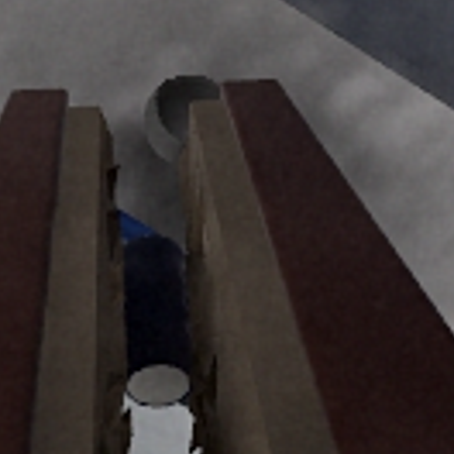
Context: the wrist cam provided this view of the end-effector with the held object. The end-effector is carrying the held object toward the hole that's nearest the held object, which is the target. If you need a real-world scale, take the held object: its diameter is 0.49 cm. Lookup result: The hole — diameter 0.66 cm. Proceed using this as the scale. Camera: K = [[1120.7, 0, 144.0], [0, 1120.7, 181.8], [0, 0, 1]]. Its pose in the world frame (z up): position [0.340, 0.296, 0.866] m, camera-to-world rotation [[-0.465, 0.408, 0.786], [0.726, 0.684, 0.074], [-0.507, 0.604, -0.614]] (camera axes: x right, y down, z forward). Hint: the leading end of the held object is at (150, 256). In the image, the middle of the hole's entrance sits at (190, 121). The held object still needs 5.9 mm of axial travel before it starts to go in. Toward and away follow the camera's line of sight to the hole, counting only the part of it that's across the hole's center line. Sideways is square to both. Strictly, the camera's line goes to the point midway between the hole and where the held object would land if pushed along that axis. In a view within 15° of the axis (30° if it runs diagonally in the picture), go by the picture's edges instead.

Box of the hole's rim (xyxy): [143, 74, 237, 167]
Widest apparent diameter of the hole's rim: 95 px
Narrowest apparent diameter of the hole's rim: 92 px
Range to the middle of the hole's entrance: 7.8 cm
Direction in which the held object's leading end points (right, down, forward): [-0.04, -0.65, 0.75]
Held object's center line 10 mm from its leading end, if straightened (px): (126, 311)
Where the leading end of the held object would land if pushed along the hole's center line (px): (162, 229)
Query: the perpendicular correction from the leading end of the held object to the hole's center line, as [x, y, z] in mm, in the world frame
[-5.9, -4.0, -4.2]
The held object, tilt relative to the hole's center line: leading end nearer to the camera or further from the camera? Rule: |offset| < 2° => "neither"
Nearer
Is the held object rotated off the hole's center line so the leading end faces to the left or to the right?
Left
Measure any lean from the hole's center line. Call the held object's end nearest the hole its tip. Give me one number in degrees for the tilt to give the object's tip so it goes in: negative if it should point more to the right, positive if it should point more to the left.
-19°
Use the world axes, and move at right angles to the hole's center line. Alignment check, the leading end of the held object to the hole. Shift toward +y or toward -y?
-y
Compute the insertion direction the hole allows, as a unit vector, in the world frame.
[0.58, 0.00, -0.81]
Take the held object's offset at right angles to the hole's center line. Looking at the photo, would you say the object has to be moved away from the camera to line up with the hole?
No
